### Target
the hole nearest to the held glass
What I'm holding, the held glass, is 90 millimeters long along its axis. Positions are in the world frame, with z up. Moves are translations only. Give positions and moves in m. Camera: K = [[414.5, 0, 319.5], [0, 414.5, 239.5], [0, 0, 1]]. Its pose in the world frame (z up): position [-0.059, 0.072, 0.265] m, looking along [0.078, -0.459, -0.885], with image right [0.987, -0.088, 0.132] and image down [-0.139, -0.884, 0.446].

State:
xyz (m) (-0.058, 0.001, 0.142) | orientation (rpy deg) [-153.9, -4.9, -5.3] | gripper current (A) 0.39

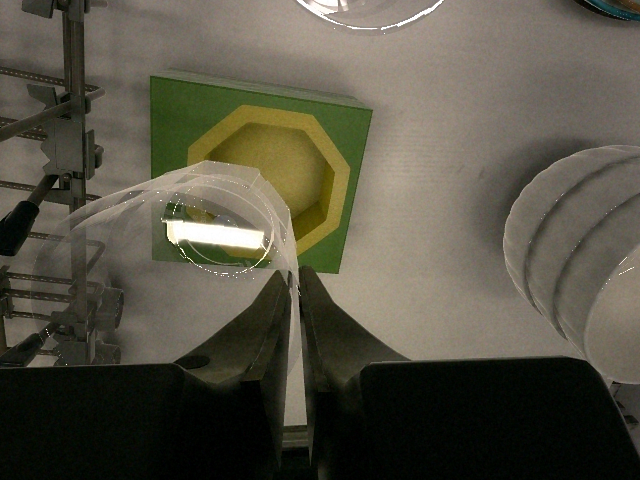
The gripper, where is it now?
(-0.058, 0.001, 0.142)
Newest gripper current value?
0.39 A
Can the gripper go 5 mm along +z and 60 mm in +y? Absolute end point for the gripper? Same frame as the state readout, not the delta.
(-0.058, 0.061, 0.147)
